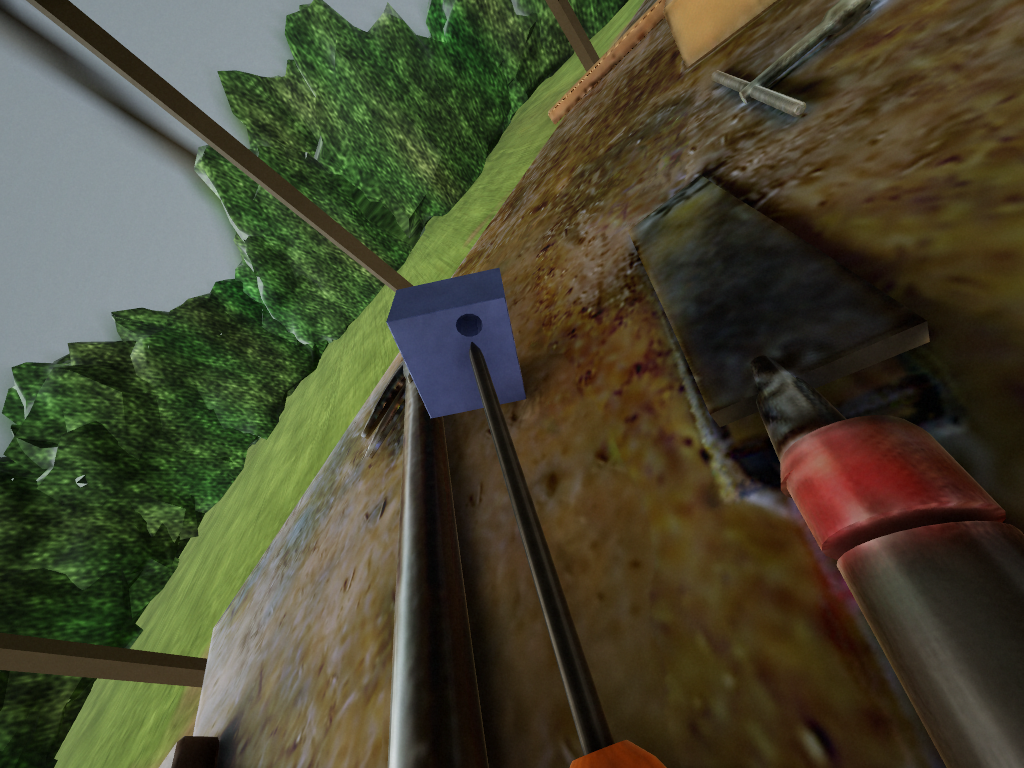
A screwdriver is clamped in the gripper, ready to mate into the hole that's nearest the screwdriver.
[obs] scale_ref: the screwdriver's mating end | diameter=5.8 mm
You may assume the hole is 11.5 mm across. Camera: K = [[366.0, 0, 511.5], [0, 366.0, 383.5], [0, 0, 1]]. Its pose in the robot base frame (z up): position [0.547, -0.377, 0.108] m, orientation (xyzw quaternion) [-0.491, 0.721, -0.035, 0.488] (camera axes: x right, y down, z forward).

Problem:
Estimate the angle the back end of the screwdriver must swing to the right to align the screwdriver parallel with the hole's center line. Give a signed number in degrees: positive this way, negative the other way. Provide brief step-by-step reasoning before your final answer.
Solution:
Leading end at (472,342)
50 mm back along its center line: (498,429)
If it were straight, that would be at (474,429)
The difference has a component of 24.2 px to the right
At about 3.16 px/mm, that's 24.2 / 3.16 = 7.7 mm
Its back end leans asin(7.7 / 50) = 9° that way, so its leading end points to the left
Answer: -9
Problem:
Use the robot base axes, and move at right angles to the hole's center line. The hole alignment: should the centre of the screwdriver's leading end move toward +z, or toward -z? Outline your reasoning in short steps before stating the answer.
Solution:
Move to the right ≈ -0.9 mm, along [0.06, -0.71, -0.71]
Move further from the camera ≈ -2.9 mm, along [-0.06, 0.70, -0.71]
z: -0.9 × -0.71 + -2.9 × -0.71 = 2.7 mm
Answer: +z
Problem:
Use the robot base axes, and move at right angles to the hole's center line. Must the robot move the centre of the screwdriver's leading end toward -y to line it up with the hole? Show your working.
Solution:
Move to the right ≈ -0.9 mm, along [0.06, -0.71, -0.71]
Move further from the camera ≈ -2.9 mm, along [-0.06, 0.70, -0.71]
y: -0.9 × -0.71 + -2.9 × 0.7 = -1.4 mm
Answer: Yes
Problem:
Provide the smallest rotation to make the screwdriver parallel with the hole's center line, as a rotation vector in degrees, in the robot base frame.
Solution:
[-1, 7, -5]
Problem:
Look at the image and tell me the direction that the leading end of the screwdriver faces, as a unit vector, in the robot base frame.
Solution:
[0.98, 0.17, 0.13]
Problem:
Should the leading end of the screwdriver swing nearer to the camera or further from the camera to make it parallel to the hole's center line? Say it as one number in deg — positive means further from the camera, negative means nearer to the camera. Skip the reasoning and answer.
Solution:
1
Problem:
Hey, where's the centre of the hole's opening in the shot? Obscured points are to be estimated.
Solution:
(469,325)
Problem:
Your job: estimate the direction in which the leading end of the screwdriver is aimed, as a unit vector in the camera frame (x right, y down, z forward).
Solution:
[-0.25, -0.64, 0.73]
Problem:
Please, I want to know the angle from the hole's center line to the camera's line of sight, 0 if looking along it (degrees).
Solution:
30
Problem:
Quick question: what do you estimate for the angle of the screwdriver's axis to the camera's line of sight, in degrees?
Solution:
35
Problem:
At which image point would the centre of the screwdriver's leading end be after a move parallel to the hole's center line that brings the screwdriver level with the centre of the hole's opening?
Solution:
(471,331)
